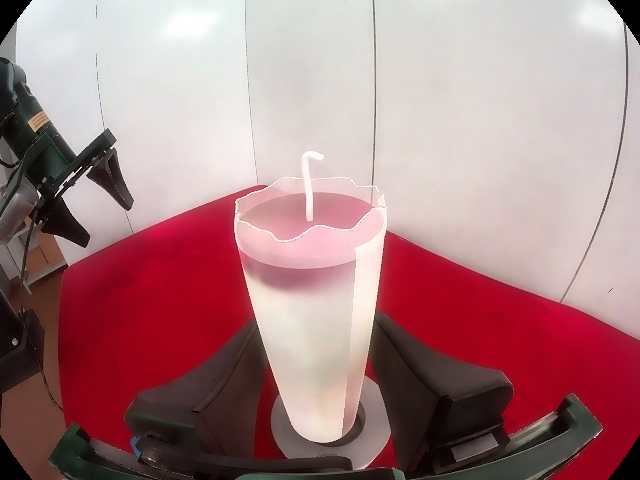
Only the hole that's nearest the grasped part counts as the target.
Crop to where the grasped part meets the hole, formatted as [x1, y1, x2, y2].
[240, 200, 510, 470]
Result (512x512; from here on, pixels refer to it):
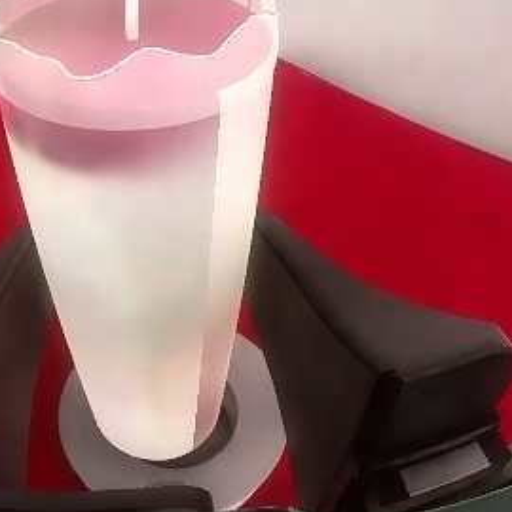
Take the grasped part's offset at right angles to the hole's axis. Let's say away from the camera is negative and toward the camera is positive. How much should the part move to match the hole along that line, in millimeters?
+2.5 mm
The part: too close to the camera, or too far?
Too far
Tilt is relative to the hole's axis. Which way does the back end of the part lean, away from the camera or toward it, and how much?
Away from the camera, 2 degrees.
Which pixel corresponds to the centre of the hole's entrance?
[174, 410]
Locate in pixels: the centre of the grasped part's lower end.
[156, 404]
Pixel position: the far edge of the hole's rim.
[172, 356]
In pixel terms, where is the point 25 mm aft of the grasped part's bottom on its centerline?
[154, 380]
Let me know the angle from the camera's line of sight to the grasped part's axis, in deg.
22 deg
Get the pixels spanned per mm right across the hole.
2.6
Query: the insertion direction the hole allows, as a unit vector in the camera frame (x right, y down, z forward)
[0.03, 0.85, 0.52]
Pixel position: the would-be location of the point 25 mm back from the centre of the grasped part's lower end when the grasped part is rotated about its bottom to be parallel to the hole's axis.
[154, 381]
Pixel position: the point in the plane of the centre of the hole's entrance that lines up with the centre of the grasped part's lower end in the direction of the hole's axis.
[156, 405]
